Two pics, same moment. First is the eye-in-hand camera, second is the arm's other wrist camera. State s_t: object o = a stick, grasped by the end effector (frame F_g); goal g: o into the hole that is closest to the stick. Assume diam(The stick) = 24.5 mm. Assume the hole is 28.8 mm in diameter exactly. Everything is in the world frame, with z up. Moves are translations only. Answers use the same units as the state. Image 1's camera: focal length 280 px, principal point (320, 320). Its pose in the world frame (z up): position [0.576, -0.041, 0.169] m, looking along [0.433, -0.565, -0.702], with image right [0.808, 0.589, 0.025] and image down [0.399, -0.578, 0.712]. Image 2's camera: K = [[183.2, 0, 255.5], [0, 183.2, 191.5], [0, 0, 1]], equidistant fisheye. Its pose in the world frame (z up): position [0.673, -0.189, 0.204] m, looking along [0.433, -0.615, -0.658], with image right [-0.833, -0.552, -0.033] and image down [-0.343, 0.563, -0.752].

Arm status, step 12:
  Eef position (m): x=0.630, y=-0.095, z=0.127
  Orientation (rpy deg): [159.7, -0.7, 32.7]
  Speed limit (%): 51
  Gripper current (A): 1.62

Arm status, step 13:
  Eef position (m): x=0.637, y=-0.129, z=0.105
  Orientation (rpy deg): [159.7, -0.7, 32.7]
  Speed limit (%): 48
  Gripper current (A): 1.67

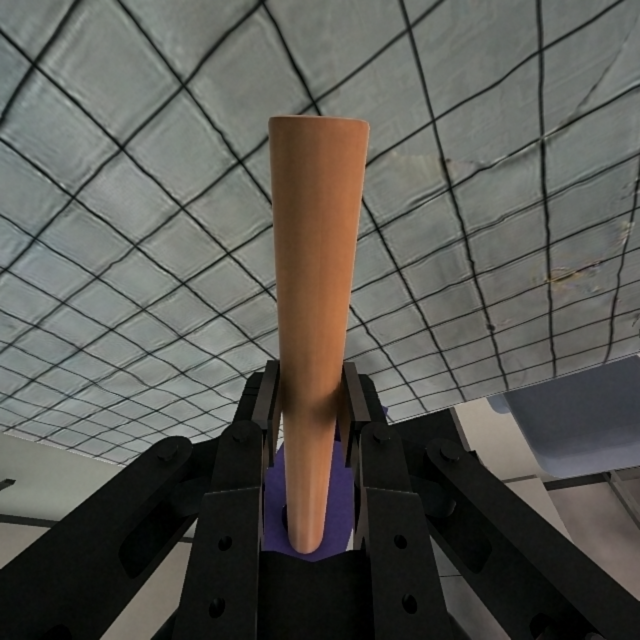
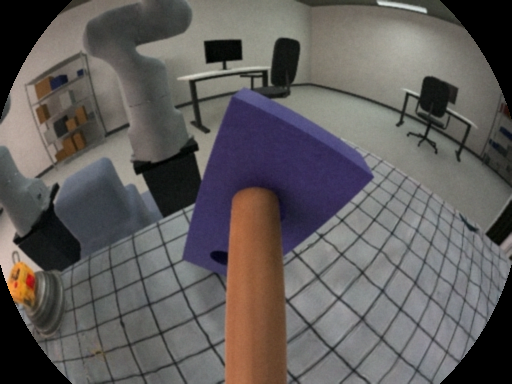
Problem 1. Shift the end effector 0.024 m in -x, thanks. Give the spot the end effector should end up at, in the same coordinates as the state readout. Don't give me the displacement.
x=0.613, y=-0.129, z=0.105

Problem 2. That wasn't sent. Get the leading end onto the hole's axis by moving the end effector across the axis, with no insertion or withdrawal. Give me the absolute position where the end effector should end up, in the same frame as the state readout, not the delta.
x=0.634, y=-0.130, z=0.094

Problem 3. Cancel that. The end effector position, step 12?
x=0.630, y=-0.095, z=0.127
